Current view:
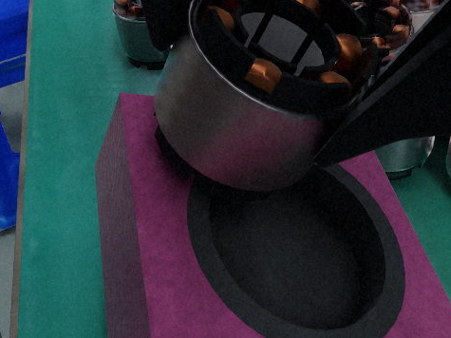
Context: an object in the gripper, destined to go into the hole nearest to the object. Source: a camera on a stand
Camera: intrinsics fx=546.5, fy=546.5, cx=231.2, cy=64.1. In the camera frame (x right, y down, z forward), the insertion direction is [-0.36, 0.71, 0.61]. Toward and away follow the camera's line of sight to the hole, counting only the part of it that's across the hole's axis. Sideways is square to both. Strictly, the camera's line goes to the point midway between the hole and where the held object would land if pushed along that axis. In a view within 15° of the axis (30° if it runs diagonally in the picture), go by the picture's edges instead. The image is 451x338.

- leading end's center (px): [228, 133]
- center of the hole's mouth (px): [299, 230]
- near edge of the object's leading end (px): [187, 181]
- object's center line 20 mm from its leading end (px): [257, 83]
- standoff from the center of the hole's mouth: 7 mm
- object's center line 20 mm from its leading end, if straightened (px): [257, 81]
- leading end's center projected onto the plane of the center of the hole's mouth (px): [219, 149]

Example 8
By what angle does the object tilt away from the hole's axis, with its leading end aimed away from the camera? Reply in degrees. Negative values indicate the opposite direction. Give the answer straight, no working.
1

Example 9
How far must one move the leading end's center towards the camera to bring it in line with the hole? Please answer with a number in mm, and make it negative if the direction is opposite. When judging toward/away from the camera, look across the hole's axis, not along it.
7

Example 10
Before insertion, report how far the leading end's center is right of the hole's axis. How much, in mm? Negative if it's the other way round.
-29

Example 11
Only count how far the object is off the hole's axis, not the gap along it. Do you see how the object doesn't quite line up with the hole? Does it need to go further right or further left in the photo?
It needs to go further right.

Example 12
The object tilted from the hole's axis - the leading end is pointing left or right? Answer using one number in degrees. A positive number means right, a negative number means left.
-1
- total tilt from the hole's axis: 1°
